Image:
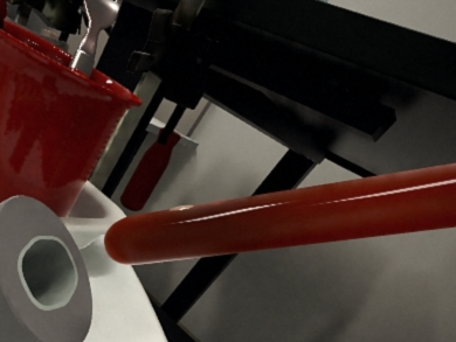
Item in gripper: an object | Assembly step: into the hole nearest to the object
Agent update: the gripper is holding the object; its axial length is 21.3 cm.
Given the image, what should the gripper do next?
Tilt the object's rear end 14° up in the image and 5° toward the camera, pivoting on its leading end. Shift the object 2.0 mm toward the camera. Then push it straight in.

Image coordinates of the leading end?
(105,243)

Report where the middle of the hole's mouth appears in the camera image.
(51,270)

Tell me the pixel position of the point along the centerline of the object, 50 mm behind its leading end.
(413,199)

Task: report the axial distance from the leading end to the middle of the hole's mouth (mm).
14.1 mm

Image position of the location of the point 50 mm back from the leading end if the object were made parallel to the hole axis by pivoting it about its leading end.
(413,119)

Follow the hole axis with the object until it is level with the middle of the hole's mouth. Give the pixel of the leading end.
(53,264)
